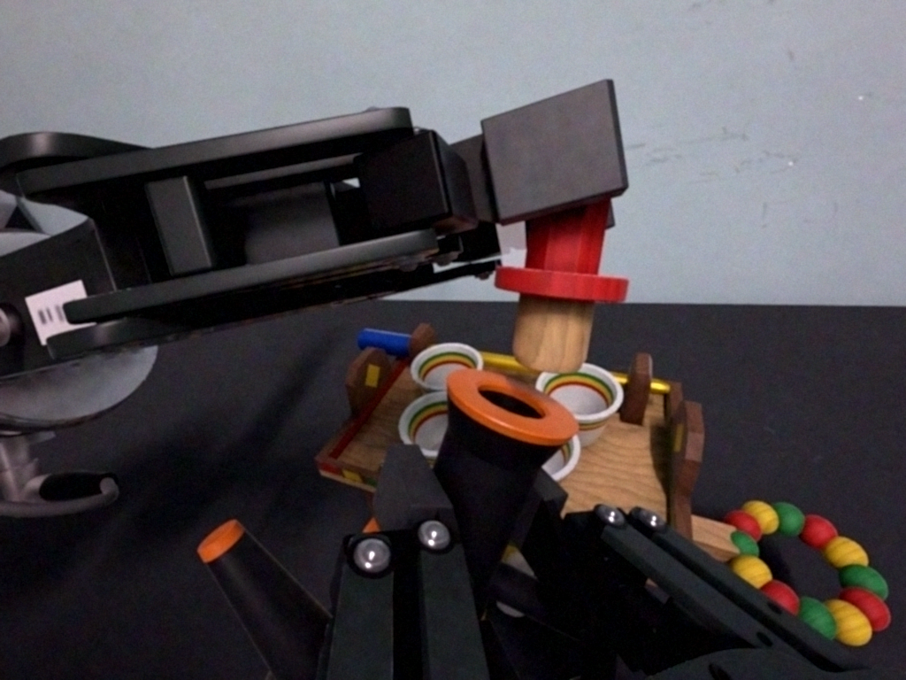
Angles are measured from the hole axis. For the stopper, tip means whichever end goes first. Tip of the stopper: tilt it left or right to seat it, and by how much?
Left by 13.1°

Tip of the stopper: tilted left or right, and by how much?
Right by 13.1°

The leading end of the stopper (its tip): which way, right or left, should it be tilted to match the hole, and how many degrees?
Left, 13.1°

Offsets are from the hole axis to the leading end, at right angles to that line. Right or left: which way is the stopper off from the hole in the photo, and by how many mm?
Right, 3.8 mm
